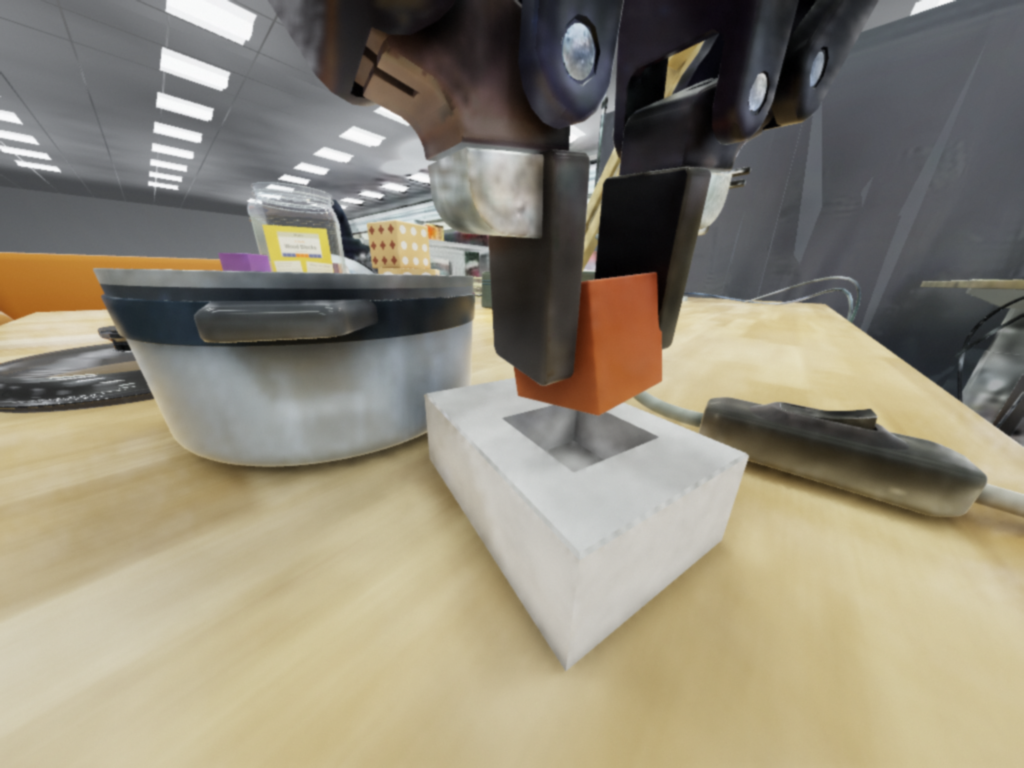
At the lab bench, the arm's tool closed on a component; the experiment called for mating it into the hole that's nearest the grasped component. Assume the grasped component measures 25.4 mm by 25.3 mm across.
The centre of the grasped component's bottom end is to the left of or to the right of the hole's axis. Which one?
Right
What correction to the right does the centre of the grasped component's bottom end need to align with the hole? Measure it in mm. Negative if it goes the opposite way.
-2
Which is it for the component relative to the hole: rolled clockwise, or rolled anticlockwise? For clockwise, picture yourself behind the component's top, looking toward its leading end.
Anticlockwise
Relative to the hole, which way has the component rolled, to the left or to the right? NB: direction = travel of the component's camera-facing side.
Right
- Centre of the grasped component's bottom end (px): (587, 389)
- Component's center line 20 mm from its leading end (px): (580, 307)
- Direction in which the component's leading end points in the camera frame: [0.14, 0.95, 0.26]
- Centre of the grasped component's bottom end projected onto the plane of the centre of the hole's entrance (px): (583, 425)
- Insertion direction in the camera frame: [-0.02, 0.94, 0.33]
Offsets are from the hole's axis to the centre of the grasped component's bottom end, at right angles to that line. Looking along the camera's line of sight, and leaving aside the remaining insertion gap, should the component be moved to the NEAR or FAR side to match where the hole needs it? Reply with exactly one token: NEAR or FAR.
NEAR
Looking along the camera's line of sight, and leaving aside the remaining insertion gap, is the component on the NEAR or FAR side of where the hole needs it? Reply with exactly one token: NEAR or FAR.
FAR
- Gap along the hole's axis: 10 mm
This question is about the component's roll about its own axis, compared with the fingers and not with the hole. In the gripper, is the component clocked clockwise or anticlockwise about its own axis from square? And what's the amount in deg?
Anticlockwise, 9.1°
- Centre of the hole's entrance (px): (576, 427)
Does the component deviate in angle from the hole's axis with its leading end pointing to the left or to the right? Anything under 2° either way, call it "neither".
Right
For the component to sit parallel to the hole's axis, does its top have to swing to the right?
Yes
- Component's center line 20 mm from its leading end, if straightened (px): (596, 307)
